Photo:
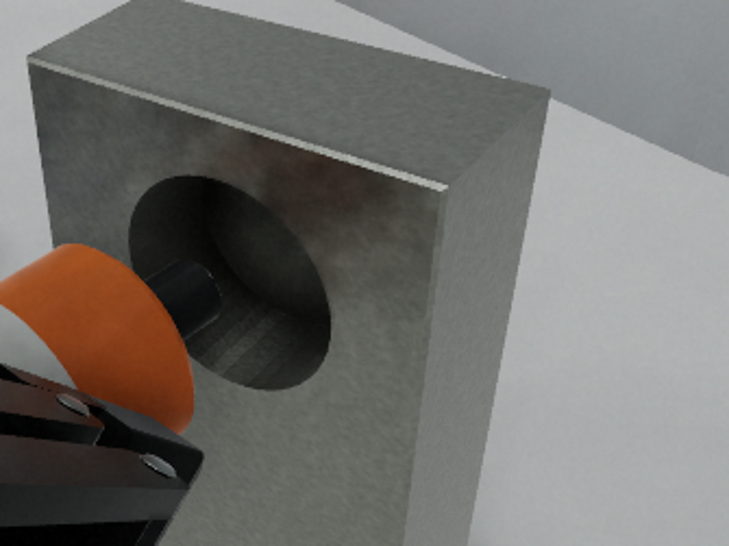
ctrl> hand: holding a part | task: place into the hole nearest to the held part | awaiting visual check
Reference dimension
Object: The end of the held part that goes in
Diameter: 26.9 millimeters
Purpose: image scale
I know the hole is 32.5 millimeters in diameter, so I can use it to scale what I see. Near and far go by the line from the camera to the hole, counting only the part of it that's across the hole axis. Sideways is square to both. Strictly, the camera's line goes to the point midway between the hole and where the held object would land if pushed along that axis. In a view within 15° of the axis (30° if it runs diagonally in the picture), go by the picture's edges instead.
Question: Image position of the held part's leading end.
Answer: (198, 287)
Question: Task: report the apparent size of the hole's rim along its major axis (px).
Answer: 248
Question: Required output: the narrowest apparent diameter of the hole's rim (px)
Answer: 160
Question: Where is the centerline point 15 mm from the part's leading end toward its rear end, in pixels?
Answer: (111, 345)
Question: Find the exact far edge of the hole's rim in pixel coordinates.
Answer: (167, 333)
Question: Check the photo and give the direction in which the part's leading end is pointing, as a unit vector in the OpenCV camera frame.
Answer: [0.74, -0.47, 0.49]
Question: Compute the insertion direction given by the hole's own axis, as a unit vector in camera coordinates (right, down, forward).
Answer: [0.64, -0.50, 0.58]
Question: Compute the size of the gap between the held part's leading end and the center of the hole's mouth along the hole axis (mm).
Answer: 4.6
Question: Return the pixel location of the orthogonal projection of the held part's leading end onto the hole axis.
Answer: (202, 304)
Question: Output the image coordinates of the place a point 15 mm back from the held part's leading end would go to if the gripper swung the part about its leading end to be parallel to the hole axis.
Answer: (123, 349)
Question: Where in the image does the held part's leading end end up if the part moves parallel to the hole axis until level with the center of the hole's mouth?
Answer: (220, 269)
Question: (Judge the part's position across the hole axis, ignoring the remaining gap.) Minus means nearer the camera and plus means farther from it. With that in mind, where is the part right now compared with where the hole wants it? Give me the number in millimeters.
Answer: -1.8 mm
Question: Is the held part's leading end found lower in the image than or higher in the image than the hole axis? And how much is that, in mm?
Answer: 2.1 mm higher
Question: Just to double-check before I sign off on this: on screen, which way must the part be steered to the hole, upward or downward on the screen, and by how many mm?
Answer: Downward, 2.1 mm
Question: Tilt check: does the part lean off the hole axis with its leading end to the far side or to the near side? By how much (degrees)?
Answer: 6.0 deg to the near side
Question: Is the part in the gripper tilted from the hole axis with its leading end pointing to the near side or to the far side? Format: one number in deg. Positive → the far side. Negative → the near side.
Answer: -6.0
